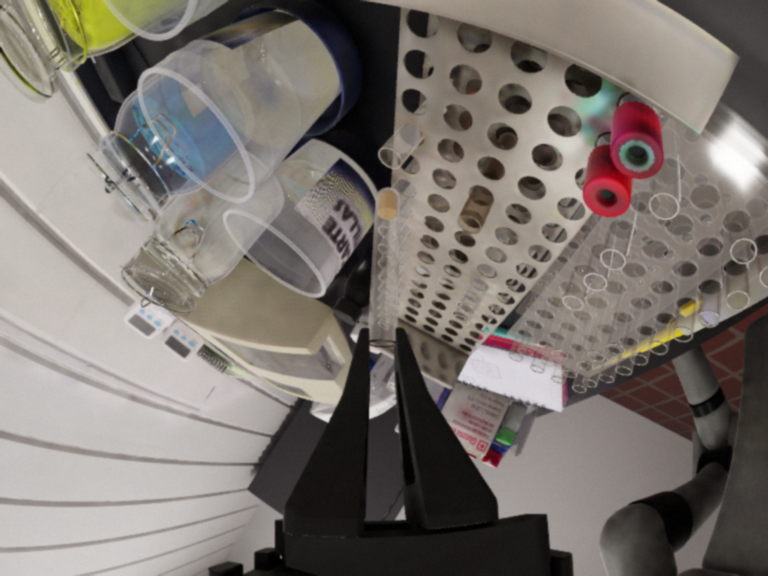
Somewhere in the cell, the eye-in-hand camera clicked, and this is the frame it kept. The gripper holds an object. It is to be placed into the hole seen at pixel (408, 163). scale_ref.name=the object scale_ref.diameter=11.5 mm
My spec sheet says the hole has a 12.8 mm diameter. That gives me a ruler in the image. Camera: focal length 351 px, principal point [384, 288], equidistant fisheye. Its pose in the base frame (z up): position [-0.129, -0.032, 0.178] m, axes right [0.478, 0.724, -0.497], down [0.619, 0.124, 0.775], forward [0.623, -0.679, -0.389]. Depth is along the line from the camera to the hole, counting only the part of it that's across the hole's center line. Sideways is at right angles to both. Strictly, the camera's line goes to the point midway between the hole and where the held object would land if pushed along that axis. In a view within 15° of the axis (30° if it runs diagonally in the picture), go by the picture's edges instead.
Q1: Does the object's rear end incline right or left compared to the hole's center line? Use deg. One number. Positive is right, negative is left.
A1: 27.0
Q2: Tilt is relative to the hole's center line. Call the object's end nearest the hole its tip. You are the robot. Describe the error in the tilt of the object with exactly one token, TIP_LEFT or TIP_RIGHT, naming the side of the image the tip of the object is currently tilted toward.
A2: TIP_LEFT
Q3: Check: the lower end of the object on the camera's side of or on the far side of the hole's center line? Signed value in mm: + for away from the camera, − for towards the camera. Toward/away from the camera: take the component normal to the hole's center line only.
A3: 6.9
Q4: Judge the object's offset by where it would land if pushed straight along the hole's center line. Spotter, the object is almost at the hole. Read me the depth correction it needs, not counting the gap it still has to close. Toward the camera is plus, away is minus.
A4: +6.9 mm
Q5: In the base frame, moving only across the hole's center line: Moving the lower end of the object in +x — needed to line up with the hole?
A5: no
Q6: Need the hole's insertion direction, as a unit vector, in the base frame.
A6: [0.00, 0.00, -1.00]
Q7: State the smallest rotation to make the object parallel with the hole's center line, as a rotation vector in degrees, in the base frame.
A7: [21, -19, 0]
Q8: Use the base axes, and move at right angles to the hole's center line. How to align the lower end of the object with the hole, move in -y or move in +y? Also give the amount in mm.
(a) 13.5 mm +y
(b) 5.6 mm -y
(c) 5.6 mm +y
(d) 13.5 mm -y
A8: c
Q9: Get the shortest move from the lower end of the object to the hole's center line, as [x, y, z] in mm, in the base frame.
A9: [-3.9, 5.6, 0.0]
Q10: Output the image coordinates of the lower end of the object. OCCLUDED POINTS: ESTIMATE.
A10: [388, 189]
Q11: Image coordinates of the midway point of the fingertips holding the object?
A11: [382, 333]
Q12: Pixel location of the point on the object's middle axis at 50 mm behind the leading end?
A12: [384, 285]
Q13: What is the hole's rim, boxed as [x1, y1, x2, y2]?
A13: [396, 153, 419, 174]
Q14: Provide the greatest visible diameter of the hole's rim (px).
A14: 26 px
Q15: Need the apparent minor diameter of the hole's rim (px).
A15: 17 px
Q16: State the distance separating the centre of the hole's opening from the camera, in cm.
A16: 17.5 cm
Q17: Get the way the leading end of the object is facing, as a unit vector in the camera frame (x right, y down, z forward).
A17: [0.04, -0.92, 0.38]
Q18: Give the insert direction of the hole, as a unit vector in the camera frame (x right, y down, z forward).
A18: [0.50, -0.78, 0.39]
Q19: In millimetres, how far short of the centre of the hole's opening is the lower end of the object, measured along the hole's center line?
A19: 15.3 mm
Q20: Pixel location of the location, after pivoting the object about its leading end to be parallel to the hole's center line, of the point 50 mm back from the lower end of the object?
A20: [329, 267]
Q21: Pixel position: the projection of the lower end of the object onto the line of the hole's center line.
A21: [393, 182]
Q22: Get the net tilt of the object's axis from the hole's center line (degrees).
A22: 28.0°
